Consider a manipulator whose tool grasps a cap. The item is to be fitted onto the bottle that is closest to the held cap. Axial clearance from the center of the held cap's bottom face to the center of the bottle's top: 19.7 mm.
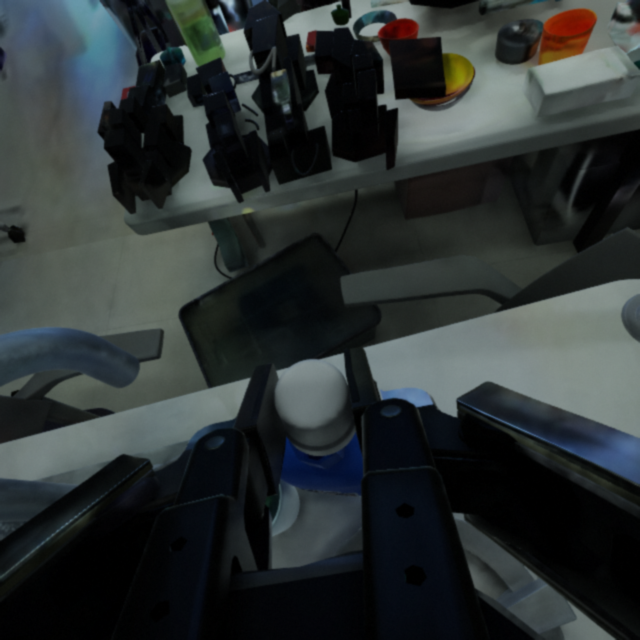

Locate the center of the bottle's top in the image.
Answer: (314, 436)
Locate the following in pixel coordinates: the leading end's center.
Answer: (320, 416)
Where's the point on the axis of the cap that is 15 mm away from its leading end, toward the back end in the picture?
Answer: (314, 401)
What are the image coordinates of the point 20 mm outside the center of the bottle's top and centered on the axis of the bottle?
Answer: (302, 426)
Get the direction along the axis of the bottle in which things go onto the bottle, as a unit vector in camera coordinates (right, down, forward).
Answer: [0.19, 0.44, 0.88]
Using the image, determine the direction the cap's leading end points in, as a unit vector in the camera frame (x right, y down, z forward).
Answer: [0.13, 0.53, 0.84]
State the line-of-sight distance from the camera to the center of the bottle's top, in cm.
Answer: 15.1 cm
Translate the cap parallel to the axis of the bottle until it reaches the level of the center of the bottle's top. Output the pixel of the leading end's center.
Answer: (330, 427)
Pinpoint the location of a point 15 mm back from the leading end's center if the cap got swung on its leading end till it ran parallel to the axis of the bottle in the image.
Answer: (311, 406)
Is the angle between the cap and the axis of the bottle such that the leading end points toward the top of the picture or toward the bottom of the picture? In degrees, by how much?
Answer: down, 6 deg
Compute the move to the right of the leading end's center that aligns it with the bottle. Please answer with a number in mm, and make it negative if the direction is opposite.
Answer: -6.3
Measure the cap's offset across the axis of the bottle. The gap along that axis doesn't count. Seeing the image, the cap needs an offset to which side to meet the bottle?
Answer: The left
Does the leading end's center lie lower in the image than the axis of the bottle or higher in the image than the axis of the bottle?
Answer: higher
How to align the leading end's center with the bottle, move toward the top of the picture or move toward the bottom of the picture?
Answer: down
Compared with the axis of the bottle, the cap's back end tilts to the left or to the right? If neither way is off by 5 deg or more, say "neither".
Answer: neither
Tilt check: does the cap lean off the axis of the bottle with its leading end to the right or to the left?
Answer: left
